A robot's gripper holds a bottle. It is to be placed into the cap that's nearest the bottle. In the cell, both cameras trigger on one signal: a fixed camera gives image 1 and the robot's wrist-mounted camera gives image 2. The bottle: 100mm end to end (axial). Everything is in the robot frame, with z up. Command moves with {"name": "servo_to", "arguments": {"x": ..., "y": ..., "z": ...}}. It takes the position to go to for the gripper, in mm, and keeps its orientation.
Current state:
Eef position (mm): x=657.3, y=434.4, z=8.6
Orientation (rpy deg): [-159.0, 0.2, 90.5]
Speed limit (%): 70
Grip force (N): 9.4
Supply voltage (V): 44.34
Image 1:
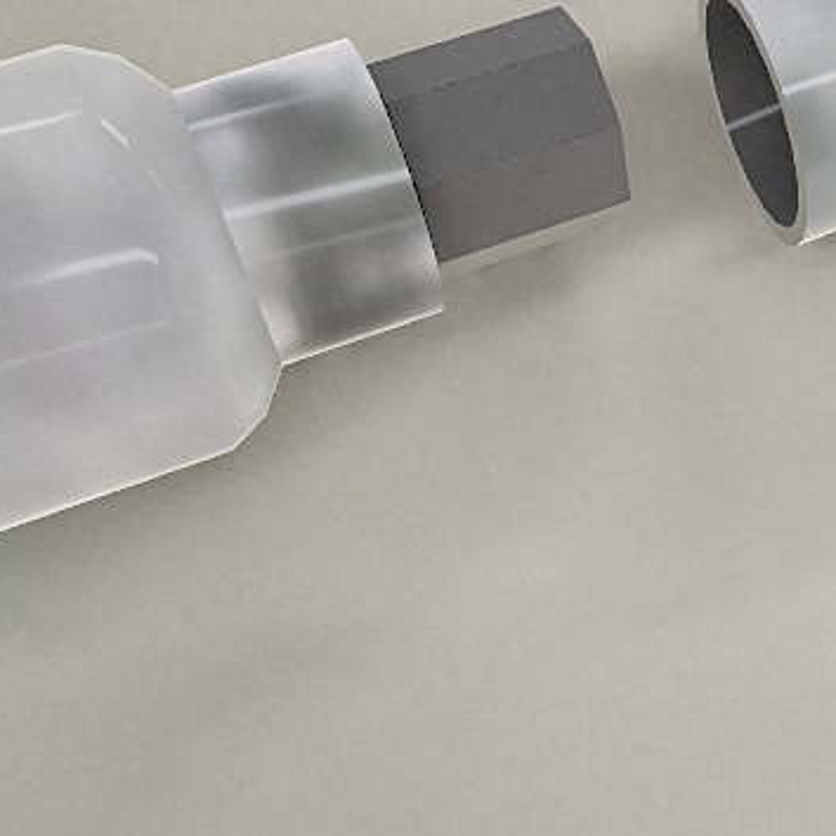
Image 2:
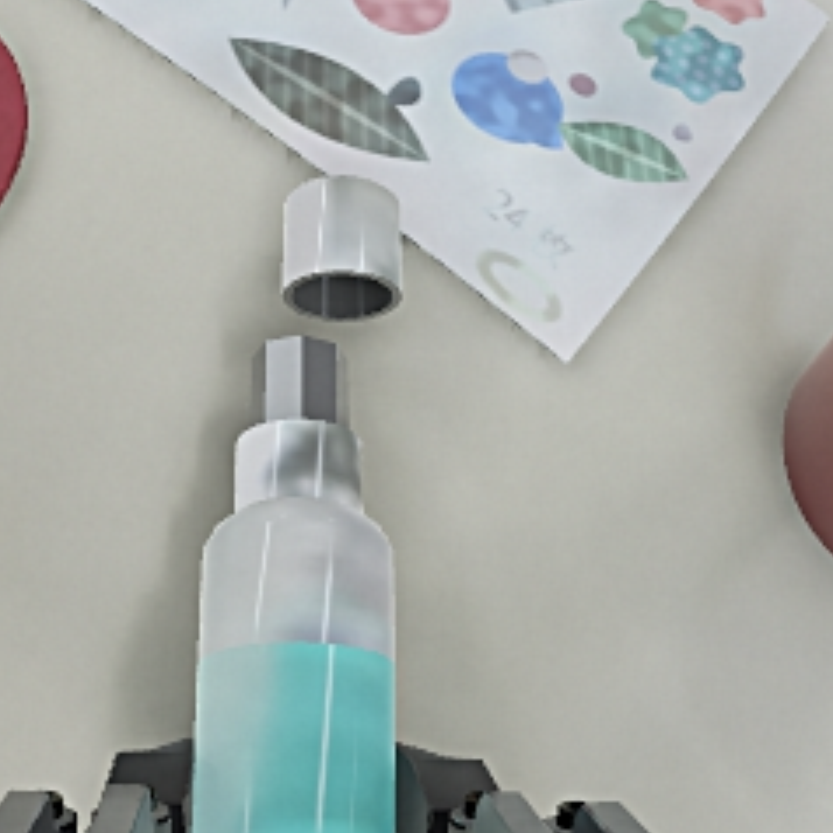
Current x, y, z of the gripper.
x=657.3, y=434.4, z=8.6
